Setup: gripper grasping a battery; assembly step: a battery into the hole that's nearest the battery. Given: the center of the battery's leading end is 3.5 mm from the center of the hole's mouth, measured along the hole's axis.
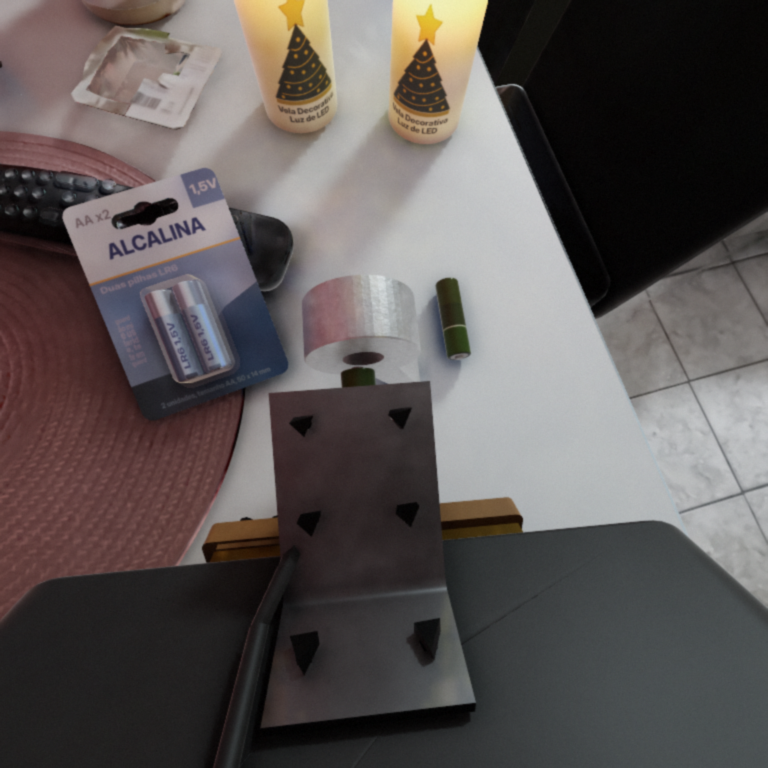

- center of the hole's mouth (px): (363, 358)
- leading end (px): (357, 367)
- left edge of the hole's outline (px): (342, 360)
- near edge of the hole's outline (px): (362, 352)
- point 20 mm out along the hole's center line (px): (367, 405)
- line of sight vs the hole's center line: 72 degrees
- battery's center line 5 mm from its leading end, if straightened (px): (358, 379)
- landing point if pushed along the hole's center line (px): (356, 359)
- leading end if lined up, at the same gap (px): (363, 367)

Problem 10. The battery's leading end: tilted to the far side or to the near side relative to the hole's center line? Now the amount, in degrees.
6 degrees to the near side

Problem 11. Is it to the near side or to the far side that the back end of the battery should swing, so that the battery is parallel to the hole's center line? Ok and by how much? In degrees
6 degrees to the near side
